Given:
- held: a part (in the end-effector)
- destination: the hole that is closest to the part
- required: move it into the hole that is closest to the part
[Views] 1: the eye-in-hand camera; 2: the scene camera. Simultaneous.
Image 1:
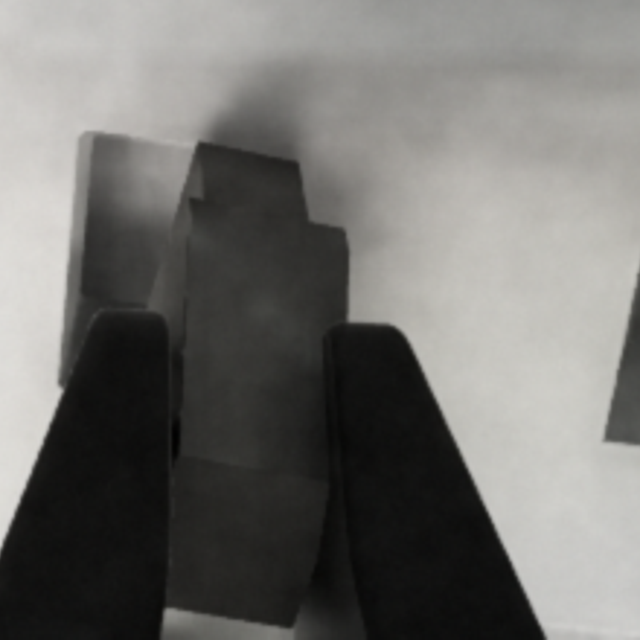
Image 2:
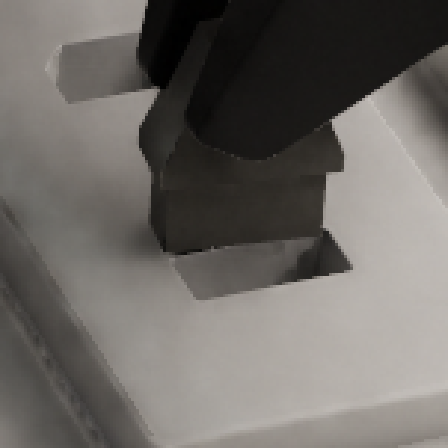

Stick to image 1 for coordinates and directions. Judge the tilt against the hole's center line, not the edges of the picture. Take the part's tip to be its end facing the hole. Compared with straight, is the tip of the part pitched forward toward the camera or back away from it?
The tip is pitched back away from the camera.

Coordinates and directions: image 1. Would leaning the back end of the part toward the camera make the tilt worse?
Yes

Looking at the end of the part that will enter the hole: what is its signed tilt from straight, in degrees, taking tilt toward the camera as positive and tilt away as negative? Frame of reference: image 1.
-2°

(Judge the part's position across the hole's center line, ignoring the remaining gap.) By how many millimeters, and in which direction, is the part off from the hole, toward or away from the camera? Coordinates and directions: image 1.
1.2 mm toward the camera

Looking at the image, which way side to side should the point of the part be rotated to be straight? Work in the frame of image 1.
Right

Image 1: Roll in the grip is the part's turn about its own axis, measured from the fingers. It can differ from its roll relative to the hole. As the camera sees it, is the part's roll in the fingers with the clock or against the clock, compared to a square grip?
with the clock

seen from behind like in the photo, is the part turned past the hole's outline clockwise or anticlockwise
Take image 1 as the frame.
clockwise

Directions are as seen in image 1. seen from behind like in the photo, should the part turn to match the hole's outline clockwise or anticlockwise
anticlockwise

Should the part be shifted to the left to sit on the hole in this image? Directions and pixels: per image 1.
Yes

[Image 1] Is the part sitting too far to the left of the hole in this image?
No

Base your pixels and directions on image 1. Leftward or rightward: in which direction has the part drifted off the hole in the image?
Rightward
